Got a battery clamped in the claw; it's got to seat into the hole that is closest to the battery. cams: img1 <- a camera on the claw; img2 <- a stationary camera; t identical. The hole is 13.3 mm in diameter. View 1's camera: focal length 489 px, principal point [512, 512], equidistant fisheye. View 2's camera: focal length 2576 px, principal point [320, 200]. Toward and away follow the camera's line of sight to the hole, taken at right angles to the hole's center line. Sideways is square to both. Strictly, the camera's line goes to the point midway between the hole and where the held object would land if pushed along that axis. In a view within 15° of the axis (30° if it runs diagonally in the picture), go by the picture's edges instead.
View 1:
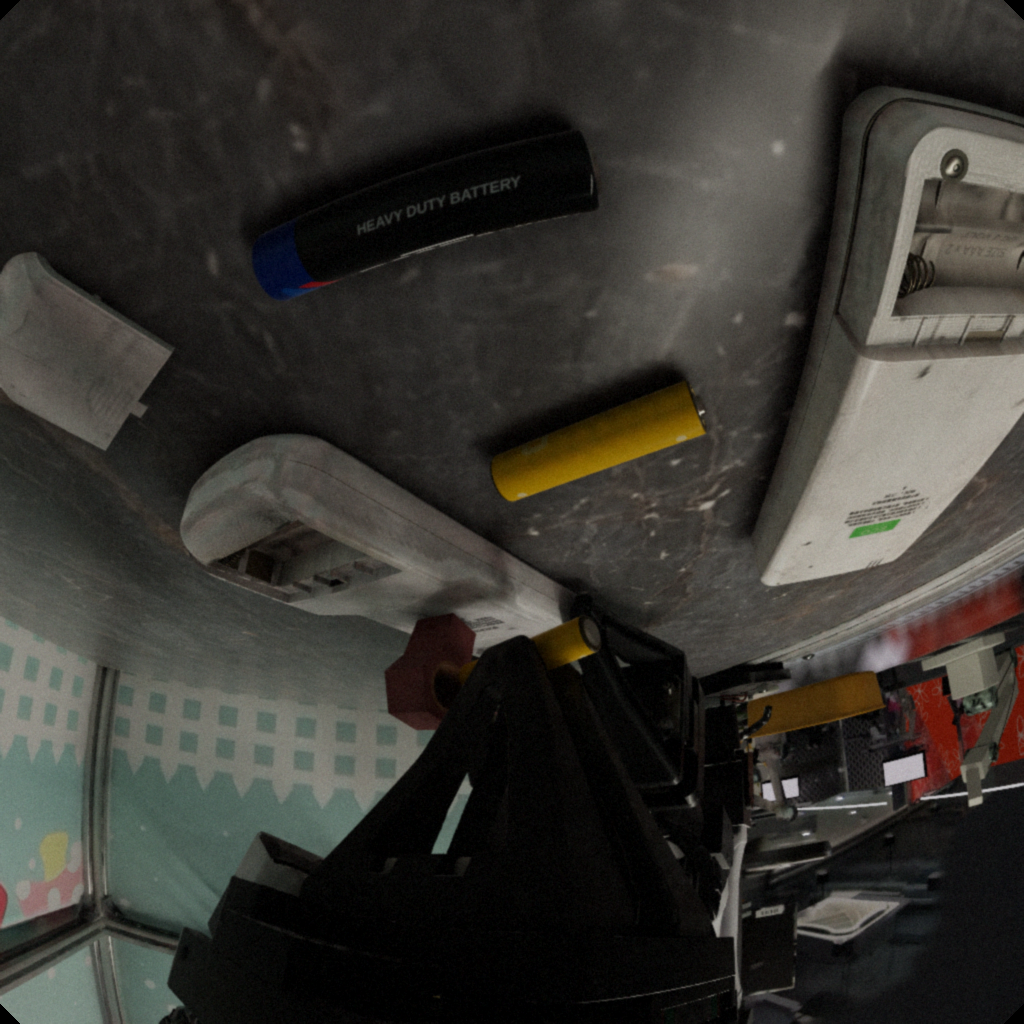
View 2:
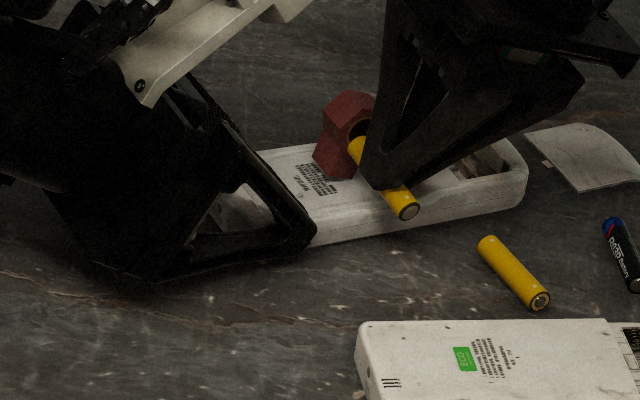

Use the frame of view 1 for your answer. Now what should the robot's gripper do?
Swing the battery's tail end 11 degrees down in the image and 3 degrees farther from the camera, pivoting on its leading end. Shift the battery 1.1 mm down in the image and 5.0 mm closer to the camera. Then slide it straight in.
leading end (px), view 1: [467, 681]
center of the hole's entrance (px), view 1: [449, 687]
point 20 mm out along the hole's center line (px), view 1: [506, 681]
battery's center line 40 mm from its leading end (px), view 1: [582, 636]
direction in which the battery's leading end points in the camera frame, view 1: [-0.78, 0.46, 0.43]
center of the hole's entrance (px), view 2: [363, 132]
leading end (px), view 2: [356, 142]
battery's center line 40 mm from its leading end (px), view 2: [406, 207]
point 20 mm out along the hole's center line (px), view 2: [386, 158]
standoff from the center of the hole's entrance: 3.1 mm
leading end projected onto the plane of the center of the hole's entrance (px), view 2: [352, 138]
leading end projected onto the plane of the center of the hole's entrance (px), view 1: [459, 682]
